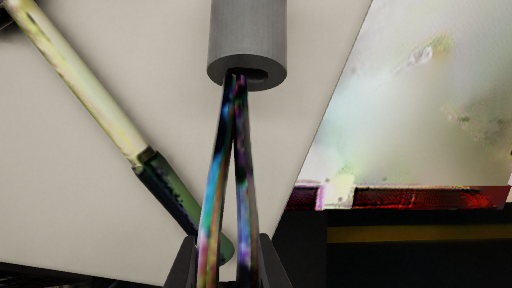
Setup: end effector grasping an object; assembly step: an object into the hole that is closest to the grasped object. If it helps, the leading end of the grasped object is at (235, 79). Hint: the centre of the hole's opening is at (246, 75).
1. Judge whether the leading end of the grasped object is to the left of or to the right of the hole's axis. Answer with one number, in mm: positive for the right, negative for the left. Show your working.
Leading end at (235, 79), hole at (246, 75)
Gap along the axis ≈ 1.8 mm
Pushed straight in, it lands at (235, 76)
Its miss has a component of 11.2 px to the left
Scale that way ≈ 2.07 px/mm
Offset = 11.2 / 2.07 = 5.4 mm
So: -5.4
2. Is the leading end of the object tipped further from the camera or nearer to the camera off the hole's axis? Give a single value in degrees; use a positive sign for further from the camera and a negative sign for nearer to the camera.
6
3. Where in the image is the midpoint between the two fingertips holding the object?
(226, 242)
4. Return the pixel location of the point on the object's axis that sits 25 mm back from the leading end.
(233, 127)
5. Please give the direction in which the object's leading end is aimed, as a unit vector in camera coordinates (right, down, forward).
[0.01, -0.94, 0.33]
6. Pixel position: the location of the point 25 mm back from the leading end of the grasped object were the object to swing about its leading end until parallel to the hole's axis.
(233, 129)
